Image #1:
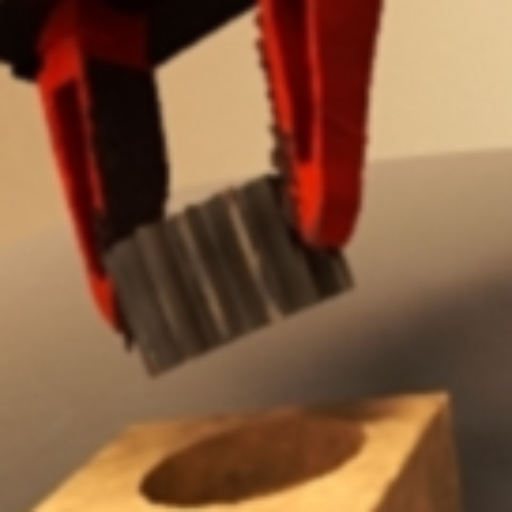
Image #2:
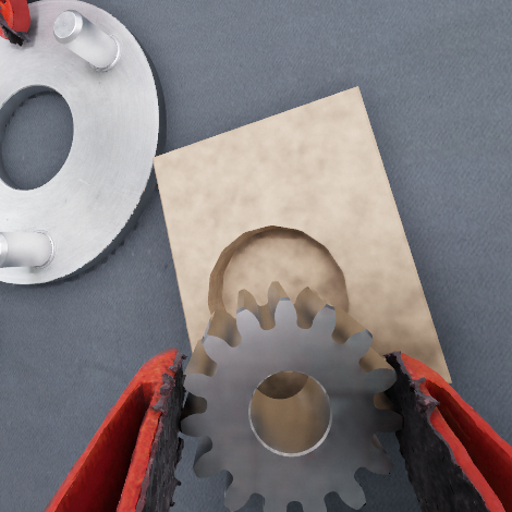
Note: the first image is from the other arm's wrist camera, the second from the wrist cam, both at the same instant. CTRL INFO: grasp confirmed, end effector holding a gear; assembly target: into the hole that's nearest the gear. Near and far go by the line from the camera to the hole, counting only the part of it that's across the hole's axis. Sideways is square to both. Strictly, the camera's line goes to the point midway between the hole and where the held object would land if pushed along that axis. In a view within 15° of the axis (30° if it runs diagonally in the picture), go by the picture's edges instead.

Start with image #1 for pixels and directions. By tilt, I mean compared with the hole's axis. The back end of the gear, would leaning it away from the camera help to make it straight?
No
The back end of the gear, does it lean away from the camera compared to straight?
Yes
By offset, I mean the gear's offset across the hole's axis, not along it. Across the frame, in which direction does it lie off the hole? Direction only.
right
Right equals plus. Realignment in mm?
-4.3 mm
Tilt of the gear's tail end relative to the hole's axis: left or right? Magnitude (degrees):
left, 12 degrees
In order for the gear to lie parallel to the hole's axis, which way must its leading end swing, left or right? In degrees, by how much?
left, 12 degrees
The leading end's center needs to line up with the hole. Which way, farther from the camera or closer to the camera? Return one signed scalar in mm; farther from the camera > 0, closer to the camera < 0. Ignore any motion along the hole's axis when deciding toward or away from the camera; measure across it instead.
-14.9
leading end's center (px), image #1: (252, 331)
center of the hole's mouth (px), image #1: (252, 459)
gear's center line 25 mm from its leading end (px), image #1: (206, 211)
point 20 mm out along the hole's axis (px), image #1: (232, 354)
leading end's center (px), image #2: (279, 367)
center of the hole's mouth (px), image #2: (274, 297)
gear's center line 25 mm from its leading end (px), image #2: (290, 412)
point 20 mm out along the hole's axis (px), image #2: (257, 306)
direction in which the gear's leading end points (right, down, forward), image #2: [0.03, 0.08, 1.00]
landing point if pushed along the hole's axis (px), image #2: (293, 348)
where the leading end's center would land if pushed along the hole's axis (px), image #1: (270, 431)
